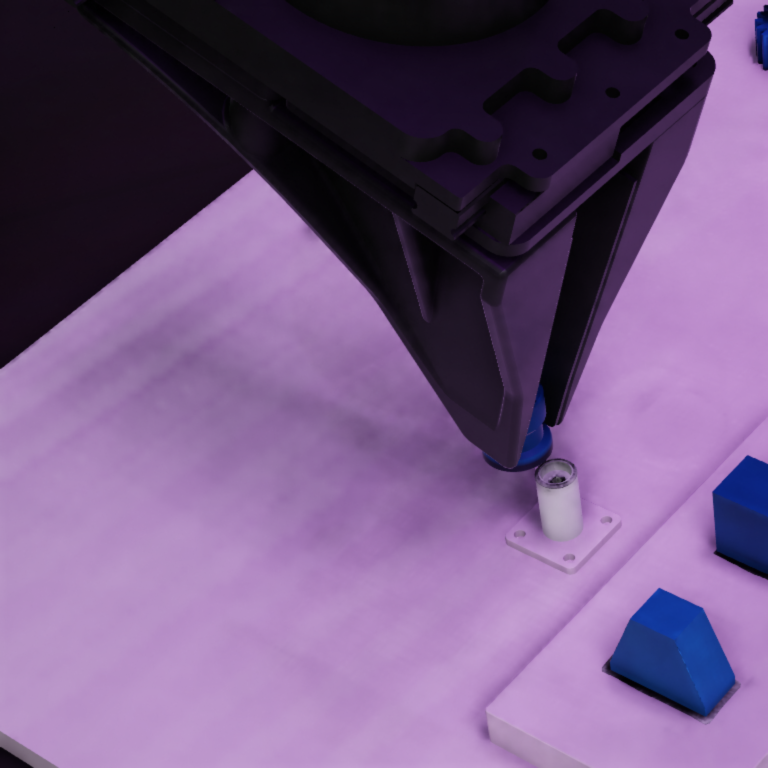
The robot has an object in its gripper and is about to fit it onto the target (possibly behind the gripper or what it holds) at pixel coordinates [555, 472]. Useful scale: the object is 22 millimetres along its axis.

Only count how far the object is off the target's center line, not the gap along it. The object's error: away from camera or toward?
Away from the camera.
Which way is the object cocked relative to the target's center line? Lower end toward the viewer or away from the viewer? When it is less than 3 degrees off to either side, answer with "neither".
neither
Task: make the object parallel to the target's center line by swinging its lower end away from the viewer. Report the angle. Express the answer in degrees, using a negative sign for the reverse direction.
+1.4
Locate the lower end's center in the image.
(517,449)
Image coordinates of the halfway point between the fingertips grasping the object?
(509,430)
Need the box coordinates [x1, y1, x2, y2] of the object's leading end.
[481, 425, 553, 473]
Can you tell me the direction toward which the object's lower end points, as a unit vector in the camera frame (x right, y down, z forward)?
[0.14, 0.76, 0.63]
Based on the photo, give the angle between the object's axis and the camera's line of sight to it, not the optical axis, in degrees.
48.8
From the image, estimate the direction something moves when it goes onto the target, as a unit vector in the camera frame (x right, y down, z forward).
[0.14, 0.75, 0.65]
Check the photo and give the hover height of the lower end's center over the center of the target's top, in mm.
2
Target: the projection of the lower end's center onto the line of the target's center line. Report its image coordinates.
(554,463)
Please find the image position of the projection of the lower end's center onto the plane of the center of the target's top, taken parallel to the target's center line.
(518,457)
